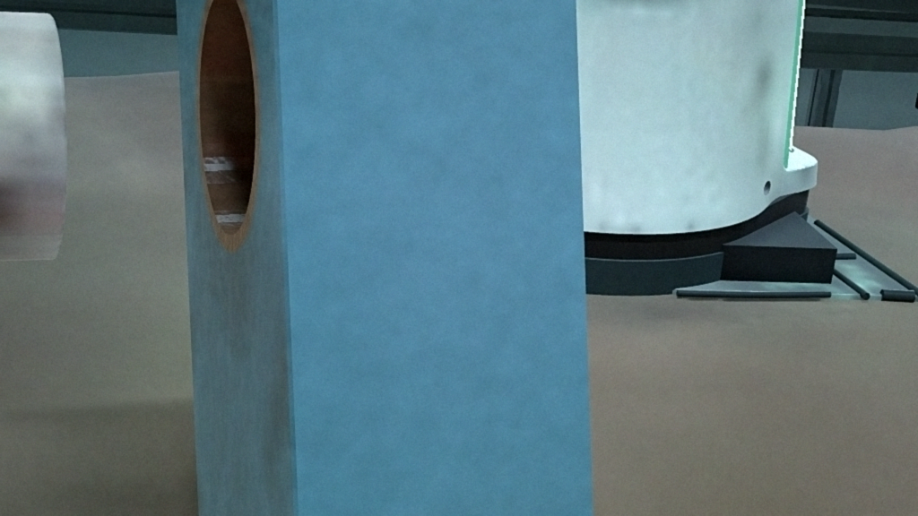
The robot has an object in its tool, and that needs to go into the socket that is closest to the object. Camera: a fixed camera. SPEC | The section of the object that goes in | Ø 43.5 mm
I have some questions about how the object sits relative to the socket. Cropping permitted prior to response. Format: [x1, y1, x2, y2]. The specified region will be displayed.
[0, 0, 460, 460]
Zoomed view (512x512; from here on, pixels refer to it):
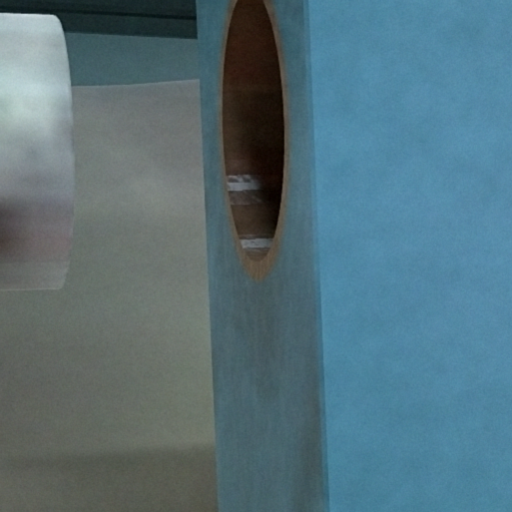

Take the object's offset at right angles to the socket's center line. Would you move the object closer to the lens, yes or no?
Yes

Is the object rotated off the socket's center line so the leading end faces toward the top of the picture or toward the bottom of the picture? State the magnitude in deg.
1° down
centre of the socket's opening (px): (250, 126)
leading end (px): (58, 153)
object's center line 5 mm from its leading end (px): (25, 152)
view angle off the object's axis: 84°
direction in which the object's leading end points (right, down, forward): [0.93, -0.03, 0.37]
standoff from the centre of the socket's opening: 31.0 mm
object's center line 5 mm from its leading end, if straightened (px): (25, 153)
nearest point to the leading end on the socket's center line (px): (58, 128)
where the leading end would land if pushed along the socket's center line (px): (249, 149)
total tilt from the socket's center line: 1°
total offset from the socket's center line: 4.2 mm
